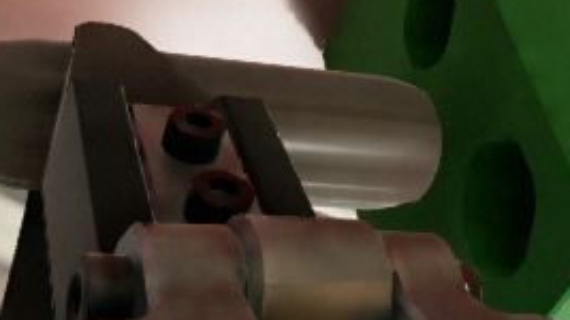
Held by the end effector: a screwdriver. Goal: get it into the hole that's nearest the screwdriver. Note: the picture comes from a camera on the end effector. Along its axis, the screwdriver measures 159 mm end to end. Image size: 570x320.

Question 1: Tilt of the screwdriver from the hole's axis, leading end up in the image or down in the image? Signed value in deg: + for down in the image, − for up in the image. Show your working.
Leading end at [423, 146]
50 mm back along its center line: [108, 119]
If it were straight, that would be at [101, 118]
The difference has a component of 1.2 px down in the image
At about 7.37 px/mm, that's 1.2 / 7.37 = 0.2 mm
Its back end leans asin(0.2 / 50) = 0° that way
So: 0
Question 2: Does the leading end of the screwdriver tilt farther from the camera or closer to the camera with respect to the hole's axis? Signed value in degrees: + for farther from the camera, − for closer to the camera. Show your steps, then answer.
If it were straight, the screwdriver would be seen about 65° from end-on
It's seen about 59° from end-on
Its back end leans 65 - 59 = 6° closer to the camera, so its leading end points farther from the camera
So: 6
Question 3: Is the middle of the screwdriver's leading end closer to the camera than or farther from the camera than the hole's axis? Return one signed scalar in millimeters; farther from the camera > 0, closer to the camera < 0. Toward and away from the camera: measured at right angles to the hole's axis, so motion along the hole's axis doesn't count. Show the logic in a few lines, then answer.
Leading end at [423, 146], hole at [496, 205]
Gap along the axis ≈ 7.9 mm
Pushed straight in, it lands at [466, 150]
Its miss has a component of 32.4 px farther from the camera
Scale that way ≈ 3.1 px/mm
Offset = 32.4 / 3.1 = 10.5 mm
So: 10.5
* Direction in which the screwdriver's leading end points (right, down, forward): [0.87, 0.16, 0.46]
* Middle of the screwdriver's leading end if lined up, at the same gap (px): [449, 202]
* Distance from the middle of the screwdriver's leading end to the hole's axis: 13.3 mm
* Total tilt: 6 deg
